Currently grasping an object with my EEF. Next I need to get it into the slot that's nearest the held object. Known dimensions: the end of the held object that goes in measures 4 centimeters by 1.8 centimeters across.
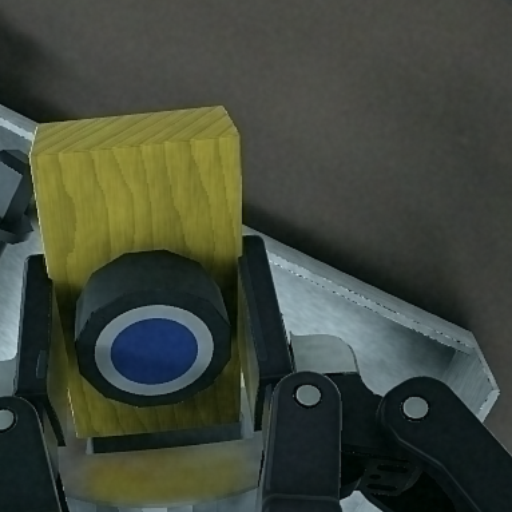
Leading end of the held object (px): (156, 408)
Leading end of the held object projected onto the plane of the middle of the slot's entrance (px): (158, 431)

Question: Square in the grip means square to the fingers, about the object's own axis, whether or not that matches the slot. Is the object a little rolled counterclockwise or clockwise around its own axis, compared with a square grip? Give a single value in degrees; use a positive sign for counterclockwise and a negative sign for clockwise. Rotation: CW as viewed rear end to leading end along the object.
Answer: 2

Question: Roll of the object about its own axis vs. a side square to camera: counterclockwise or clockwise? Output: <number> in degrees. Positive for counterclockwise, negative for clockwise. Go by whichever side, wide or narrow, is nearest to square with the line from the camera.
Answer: 1

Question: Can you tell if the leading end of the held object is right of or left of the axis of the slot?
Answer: Left

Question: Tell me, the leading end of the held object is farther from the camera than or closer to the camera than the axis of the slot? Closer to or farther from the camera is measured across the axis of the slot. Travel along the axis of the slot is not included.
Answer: Farther

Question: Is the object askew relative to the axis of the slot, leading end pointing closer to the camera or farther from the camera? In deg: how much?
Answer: Farther, 24°

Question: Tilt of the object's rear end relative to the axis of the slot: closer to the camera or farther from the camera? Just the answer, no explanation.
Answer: Closer
